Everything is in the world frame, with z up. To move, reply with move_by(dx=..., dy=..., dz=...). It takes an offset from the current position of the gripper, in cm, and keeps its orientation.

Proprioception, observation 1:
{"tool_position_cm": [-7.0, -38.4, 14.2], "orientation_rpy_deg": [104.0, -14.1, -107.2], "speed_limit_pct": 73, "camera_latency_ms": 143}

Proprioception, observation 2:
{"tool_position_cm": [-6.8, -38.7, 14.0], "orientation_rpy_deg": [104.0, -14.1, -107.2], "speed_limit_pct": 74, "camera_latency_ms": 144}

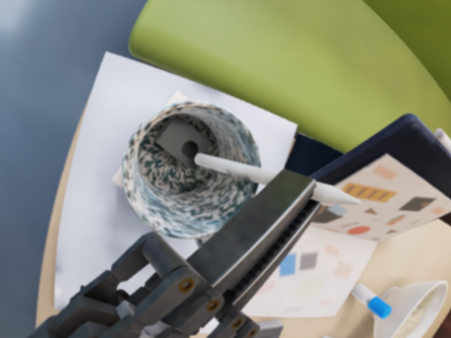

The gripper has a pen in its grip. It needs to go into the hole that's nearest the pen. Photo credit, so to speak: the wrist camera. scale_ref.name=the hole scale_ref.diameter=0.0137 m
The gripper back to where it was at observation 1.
move_by(dx=-0.2, dy=0.3, dz=0.2)
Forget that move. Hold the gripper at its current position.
move_by(dx=0.0, dy=0.0, dz=0.0)
